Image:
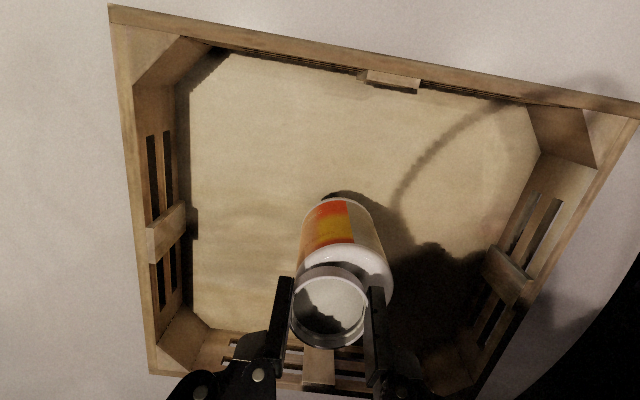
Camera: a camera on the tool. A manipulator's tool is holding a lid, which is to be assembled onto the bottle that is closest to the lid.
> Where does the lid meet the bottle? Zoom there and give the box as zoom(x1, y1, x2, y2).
zoom(220, 180, 420, 380)
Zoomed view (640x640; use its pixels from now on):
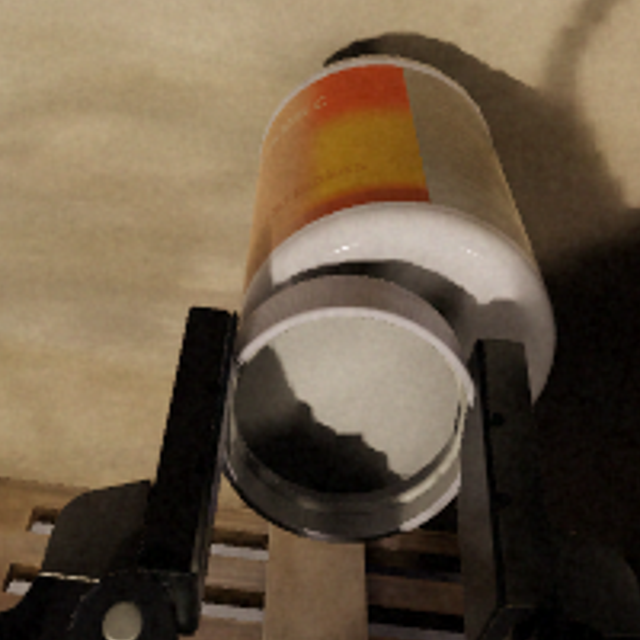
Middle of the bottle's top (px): (398,363)
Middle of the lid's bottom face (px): (345,385)
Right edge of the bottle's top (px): (551,353)
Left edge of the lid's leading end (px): (223,393)
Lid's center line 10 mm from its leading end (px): (346,424)
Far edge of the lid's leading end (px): (353,490)
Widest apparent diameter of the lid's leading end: 245 px
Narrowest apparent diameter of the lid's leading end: 216 px
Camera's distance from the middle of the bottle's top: 16.0 cm
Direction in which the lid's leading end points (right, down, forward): [0.00, -0.23, 0.97]
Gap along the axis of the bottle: 7.7 mm
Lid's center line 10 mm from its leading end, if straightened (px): (346,433)
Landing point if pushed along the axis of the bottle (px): (344,352)
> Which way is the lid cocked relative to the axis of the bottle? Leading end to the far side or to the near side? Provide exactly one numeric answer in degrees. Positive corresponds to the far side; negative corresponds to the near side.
9
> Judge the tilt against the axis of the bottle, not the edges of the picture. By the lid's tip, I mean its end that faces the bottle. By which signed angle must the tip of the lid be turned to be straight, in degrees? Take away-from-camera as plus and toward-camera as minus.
-9°
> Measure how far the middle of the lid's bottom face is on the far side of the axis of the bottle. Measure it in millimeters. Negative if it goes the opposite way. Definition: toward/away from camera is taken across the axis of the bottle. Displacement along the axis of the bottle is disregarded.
-3.0
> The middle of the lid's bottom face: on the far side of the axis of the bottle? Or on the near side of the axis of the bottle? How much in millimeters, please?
3.0 mm to the near side
